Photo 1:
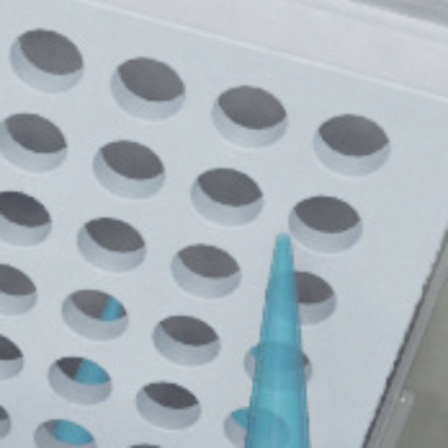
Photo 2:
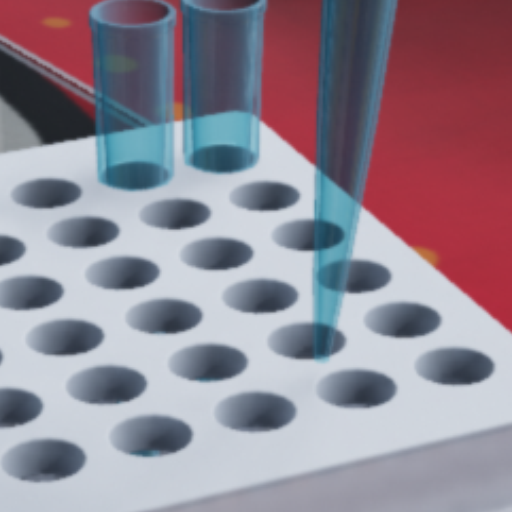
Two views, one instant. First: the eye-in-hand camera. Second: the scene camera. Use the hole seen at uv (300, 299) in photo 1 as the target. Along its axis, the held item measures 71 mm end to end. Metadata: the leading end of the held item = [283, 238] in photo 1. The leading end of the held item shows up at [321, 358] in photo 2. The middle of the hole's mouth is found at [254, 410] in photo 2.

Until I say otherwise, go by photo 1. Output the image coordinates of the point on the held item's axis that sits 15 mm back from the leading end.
[280, 335]
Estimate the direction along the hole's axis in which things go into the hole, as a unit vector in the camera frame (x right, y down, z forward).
[0.18, -0.57, 0.80]
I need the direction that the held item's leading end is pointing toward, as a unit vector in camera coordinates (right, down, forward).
[0.07, -0.57, 0.82]
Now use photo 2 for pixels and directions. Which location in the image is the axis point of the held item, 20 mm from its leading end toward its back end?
[340, 175]
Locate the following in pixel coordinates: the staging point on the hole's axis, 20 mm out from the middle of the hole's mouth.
[254, 215]
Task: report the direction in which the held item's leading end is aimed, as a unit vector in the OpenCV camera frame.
[-0.07, 0.83, 0.55]
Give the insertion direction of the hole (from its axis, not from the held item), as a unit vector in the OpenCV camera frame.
[0.00, 0.88, 0.48]
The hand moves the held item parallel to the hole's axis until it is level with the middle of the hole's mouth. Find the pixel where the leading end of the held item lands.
[321, 373]
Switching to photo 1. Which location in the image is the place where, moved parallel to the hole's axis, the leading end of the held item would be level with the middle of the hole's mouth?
[285, 228]
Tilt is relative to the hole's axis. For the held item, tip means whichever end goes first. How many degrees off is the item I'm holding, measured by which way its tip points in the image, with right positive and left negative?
-6°
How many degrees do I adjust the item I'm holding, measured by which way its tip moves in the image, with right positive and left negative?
6°
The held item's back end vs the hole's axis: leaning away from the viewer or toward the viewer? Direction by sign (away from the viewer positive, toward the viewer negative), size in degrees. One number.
-1
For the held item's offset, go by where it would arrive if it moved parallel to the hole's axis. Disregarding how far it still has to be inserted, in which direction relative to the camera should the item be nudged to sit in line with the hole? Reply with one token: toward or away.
away
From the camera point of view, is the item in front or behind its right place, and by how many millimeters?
In front, 9.2 mm
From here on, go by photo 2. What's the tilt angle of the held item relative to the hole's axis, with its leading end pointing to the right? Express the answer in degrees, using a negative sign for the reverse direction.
-4
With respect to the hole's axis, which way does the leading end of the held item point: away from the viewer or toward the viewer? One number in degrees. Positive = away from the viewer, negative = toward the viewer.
5
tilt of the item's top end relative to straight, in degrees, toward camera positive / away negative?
+5°
